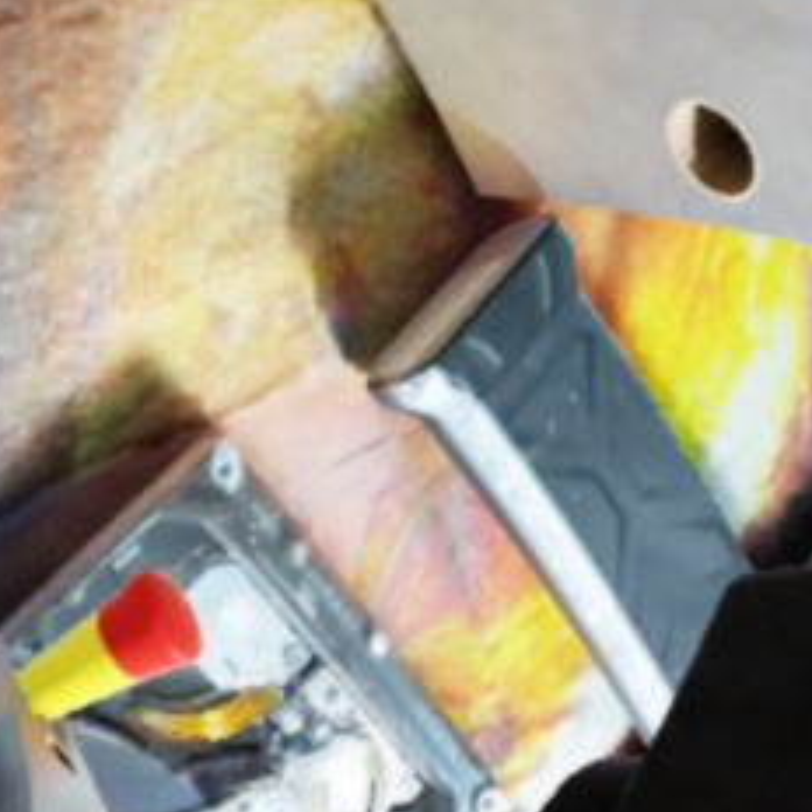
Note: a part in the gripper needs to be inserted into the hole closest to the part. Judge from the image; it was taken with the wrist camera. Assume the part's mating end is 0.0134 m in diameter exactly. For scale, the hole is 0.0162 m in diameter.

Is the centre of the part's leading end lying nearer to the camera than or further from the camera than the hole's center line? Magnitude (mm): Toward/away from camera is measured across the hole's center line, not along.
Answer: 0 mm

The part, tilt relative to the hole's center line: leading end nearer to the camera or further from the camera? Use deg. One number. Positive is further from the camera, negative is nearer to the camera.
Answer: -27.0

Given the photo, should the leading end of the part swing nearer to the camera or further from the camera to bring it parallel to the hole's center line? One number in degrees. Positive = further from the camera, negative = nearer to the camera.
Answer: 27.0

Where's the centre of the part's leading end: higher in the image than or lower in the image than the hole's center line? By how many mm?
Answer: 0 mm
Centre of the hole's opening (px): (712, 150)
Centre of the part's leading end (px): (179, 609)
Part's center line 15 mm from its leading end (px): (88, 663)
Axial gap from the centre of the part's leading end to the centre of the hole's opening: 116 mm
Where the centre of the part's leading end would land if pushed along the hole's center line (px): (713, 153)
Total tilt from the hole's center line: 28.0°
